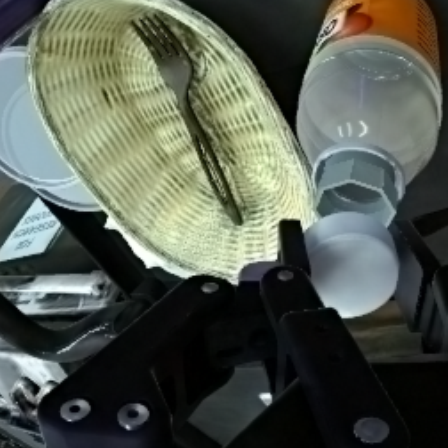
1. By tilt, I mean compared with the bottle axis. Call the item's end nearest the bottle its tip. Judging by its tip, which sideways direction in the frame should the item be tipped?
Right
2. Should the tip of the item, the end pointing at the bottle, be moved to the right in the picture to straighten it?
Yes
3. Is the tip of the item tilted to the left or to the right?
The tip is tilted to the left.
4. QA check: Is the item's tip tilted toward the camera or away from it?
The tip is tilted 16° away from the camera.
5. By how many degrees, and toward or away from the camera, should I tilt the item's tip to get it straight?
16 degrees, toward the camera.
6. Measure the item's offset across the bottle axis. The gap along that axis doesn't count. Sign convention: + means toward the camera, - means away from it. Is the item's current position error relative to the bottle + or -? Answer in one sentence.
The error is -.
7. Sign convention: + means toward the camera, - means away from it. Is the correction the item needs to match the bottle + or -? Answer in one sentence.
The correction is +.
